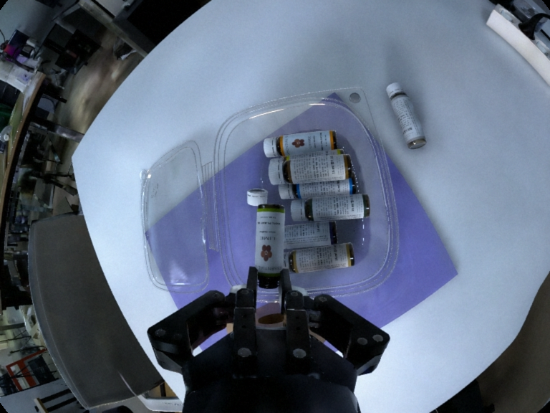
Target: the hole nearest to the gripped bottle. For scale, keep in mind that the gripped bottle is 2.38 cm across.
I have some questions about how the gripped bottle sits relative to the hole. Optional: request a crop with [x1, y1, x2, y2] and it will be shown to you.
[180, 150, 360, 330]
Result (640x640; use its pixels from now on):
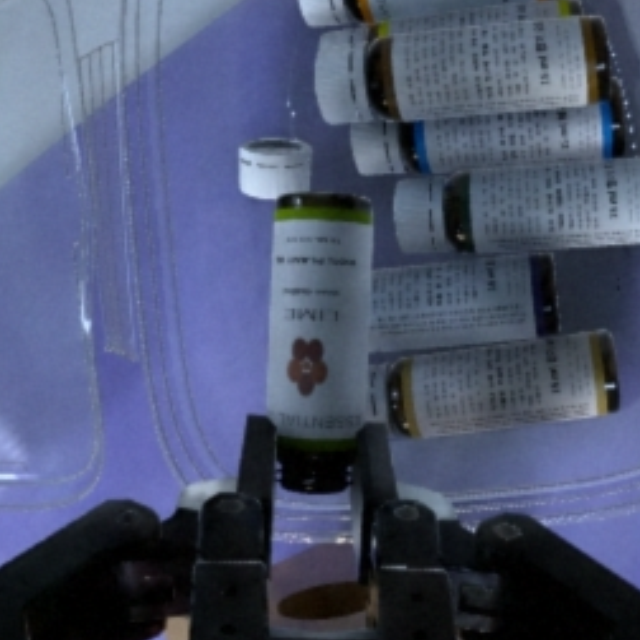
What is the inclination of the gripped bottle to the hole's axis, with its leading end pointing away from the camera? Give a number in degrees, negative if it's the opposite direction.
3
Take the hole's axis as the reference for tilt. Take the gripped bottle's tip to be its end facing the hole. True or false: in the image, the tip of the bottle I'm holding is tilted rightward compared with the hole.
False
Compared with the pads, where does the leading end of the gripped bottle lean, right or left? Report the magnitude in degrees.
0 degrees
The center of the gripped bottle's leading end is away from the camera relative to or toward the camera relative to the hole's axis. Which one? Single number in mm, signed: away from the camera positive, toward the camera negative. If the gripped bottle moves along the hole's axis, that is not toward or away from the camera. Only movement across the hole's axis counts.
4
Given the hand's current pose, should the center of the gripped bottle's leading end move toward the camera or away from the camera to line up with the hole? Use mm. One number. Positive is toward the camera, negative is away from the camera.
4
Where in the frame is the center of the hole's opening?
(332, 599)
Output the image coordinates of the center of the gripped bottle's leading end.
(313, 487)
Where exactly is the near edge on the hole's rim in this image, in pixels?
(335, 618)
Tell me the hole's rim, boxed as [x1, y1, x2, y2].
[275, 581, 388, 620]
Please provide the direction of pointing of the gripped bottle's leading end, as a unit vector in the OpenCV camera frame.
[-0.04, 0.99, -0.12]
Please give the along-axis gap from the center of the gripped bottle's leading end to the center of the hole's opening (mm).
28 mm
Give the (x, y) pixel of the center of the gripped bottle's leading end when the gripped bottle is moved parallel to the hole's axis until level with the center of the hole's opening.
(331, 594)
